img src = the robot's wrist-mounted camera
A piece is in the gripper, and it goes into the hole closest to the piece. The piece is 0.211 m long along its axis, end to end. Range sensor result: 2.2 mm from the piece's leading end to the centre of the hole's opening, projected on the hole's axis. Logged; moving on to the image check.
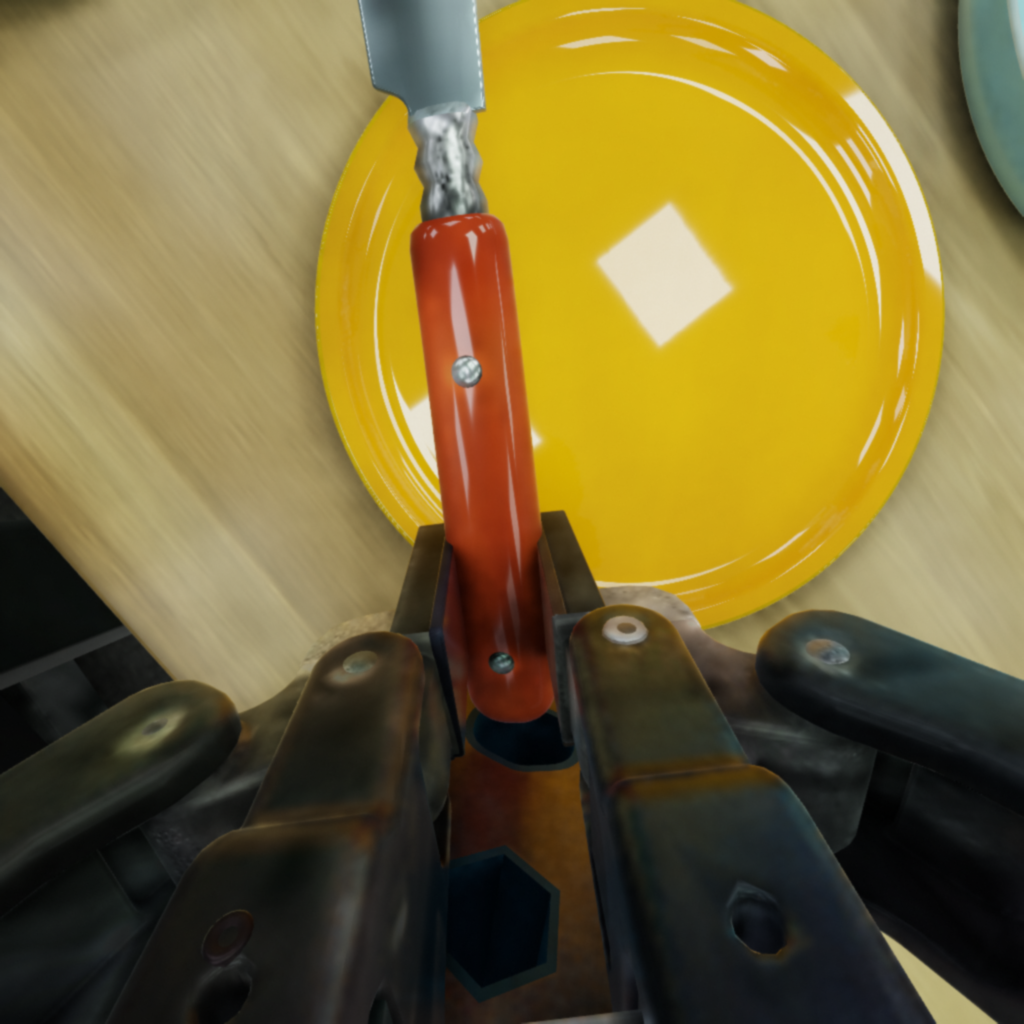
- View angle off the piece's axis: 49°

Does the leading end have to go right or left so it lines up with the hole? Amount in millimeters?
Right, 2.2 mm
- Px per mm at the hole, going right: 5.1
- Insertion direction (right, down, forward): [-0.13, 0.95, 0.28]

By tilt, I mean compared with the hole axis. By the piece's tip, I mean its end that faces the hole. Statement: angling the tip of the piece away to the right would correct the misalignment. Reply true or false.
false

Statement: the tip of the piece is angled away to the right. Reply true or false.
true

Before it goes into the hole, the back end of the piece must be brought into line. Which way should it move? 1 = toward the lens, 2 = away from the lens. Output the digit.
2

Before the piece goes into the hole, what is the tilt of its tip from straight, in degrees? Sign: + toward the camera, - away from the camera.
-4°

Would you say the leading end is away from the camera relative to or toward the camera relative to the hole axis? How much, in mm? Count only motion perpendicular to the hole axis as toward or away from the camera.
Away, 2.0 mm

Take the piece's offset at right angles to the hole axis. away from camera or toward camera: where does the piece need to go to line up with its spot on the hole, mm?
toward camera, 2.0 mm
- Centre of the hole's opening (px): (524, 732)
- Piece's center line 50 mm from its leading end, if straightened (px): (553, 469)
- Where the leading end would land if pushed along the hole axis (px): (514, 723)
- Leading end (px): (516, 714)
